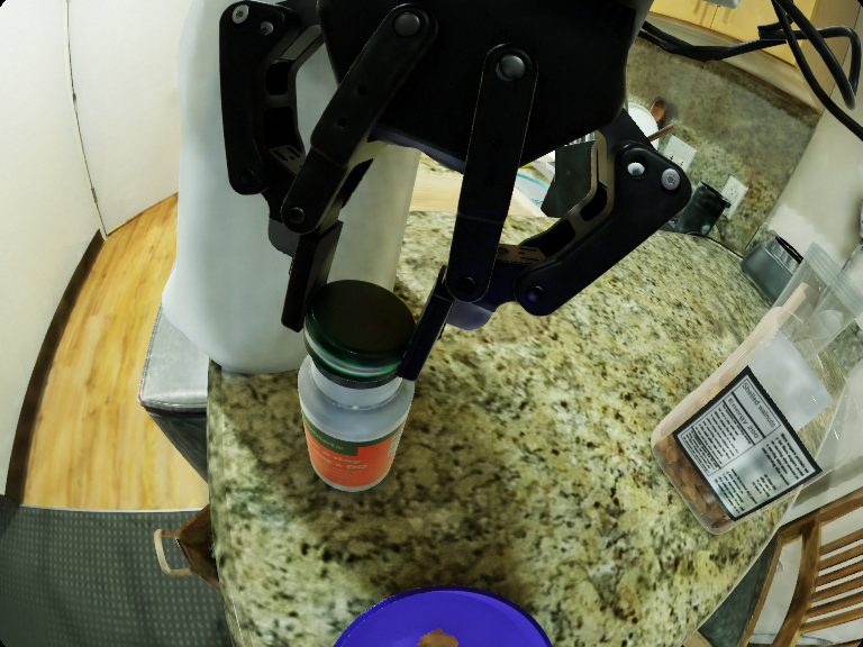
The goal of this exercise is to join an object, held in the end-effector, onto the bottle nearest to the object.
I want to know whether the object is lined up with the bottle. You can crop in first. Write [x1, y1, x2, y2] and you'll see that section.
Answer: [260, 240, 440, 420]
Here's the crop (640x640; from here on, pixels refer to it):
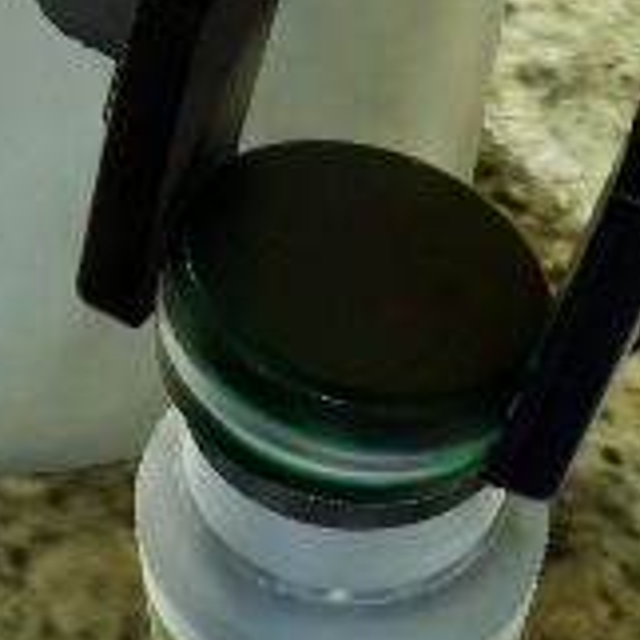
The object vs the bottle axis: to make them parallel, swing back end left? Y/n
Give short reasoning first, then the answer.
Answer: Leading end at [338, 354]
10 mm back along its center line: [360, 286]
If it were straight, that would be at [344, 289]
The difference has a component of 16.4 px right
At about 9.98 px/mm, that's 16.4 / 9.98 = 1.6 mm
Its back end leans asin(1.6 / 10) = 9° that way, so its leading end points left
Answer: yes
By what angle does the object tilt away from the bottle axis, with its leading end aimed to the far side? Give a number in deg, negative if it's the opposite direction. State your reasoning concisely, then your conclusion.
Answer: If it were straight, the object would be seen about 40° from end-on
It's seen about 45° from end-on
Its back end leans 45 - 40 = 5° to the far side, so its leading end points to the near side
Answer: -5
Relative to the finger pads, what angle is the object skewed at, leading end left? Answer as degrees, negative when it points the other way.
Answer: 0
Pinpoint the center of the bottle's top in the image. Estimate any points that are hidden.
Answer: [353, 382]
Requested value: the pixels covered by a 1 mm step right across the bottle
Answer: 9.2
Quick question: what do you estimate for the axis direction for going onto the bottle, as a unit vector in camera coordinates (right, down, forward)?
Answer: [-0.21, 0.68, 0.70]
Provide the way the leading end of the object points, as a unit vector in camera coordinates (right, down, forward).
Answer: [-0.36, 0.71, 0.61]
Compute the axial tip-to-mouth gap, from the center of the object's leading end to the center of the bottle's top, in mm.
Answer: 4.5
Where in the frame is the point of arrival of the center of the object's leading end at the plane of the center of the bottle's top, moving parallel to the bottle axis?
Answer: [336, 382]
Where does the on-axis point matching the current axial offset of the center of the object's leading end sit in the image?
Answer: [355, 355]
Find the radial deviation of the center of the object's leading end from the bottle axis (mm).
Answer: 1.8
